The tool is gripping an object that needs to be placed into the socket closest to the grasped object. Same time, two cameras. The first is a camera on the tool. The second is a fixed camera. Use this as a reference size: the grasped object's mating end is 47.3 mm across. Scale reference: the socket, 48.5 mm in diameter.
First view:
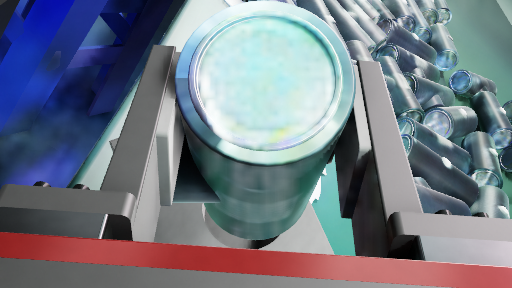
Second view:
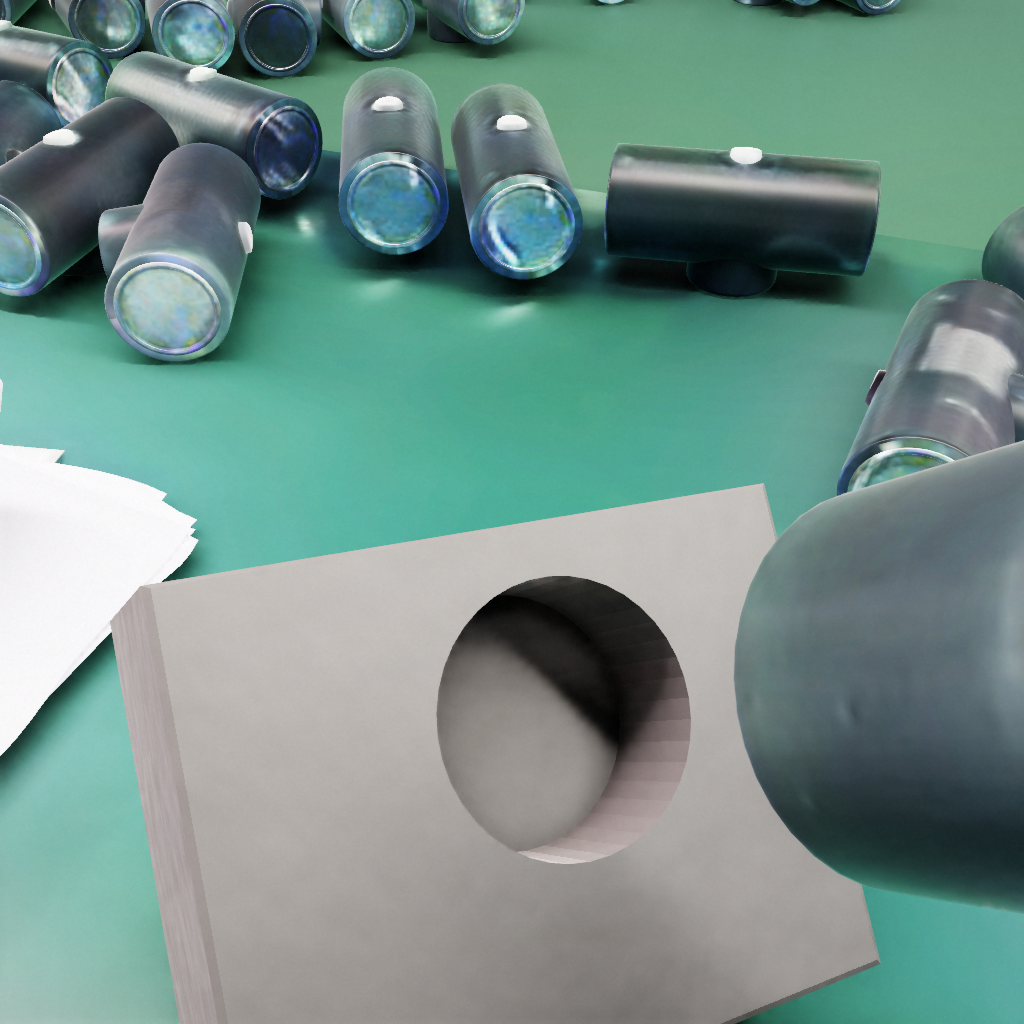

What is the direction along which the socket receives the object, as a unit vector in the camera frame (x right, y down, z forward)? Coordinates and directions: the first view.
[-0.04, 0.33, 0.94]

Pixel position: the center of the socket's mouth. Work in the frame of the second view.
(569, 716)

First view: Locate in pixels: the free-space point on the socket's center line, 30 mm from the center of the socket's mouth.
(247, 193)

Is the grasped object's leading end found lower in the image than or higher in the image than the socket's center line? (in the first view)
Lower

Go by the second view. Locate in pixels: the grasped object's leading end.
(891, 685)

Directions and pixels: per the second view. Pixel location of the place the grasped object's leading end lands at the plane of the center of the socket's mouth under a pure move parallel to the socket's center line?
(610, 709)

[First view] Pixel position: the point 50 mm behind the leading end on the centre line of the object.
(258, 150)

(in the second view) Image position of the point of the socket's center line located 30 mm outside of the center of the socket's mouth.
(660, 708)

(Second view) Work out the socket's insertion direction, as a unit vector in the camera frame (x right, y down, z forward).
[-0.40, 0.19, 0.89]

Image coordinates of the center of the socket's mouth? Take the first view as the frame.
(246, 206)

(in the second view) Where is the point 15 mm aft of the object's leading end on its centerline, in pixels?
(988, 679)

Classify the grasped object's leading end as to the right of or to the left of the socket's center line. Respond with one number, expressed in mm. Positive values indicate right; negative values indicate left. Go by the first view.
2.5

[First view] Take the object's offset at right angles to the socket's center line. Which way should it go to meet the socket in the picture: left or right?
Left

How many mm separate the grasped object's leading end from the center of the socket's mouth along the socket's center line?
70.6 mm

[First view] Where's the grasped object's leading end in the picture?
(255, 186)

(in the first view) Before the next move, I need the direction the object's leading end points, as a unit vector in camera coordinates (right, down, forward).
[-0.03, 0.33, 0.94]

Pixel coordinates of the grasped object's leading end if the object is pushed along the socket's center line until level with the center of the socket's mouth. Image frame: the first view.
(250, 220)
